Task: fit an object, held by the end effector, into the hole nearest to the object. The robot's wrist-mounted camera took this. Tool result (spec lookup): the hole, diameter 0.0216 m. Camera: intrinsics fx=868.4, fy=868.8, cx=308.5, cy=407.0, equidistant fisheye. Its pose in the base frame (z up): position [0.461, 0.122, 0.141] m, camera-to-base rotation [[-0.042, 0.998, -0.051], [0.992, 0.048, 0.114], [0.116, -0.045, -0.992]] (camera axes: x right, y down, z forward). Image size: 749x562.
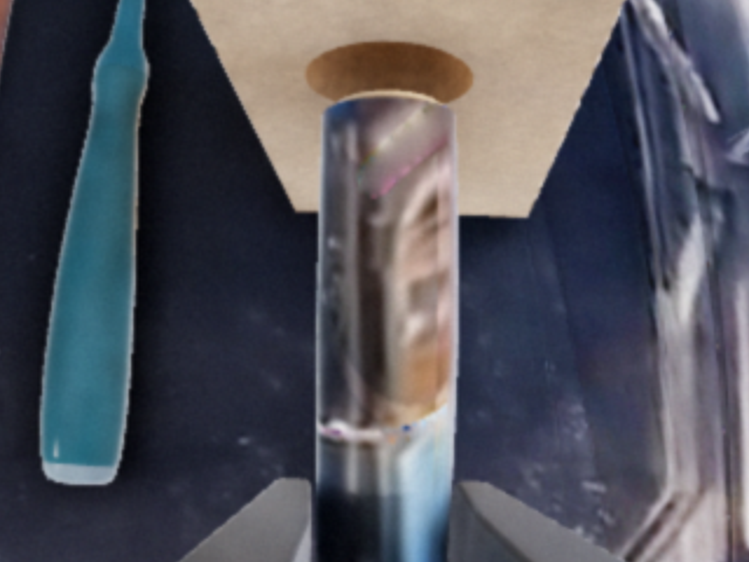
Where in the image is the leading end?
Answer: (388, 106)
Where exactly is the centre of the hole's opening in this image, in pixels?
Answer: (389, 78)
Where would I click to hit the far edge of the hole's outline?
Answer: (388, 110)
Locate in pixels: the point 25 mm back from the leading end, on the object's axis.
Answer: (387, 299)
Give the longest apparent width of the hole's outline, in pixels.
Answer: 169
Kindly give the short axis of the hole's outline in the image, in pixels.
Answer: 69
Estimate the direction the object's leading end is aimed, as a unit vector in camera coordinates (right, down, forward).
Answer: [0.02, -1.00, -0.04]
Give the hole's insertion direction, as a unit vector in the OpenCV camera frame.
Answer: [0.04, -1.00, 0.05]
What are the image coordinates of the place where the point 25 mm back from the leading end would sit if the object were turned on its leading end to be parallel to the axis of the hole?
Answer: (384, 296)
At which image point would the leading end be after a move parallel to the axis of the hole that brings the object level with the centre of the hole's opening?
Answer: (389, 80)
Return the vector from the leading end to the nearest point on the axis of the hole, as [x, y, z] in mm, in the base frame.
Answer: [0.0, -0.1, 0.6]
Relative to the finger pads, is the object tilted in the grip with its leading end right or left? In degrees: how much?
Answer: 0°
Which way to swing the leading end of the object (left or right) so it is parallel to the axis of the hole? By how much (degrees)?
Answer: 1° right
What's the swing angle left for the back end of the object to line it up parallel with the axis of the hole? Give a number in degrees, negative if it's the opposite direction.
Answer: 1
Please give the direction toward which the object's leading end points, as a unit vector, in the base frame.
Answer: [-1.00, -0.04, 0.09]
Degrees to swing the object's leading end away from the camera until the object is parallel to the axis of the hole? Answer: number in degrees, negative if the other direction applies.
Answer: 6
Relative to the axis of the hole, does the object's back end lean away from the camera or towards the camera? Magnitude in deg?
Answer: 6° away
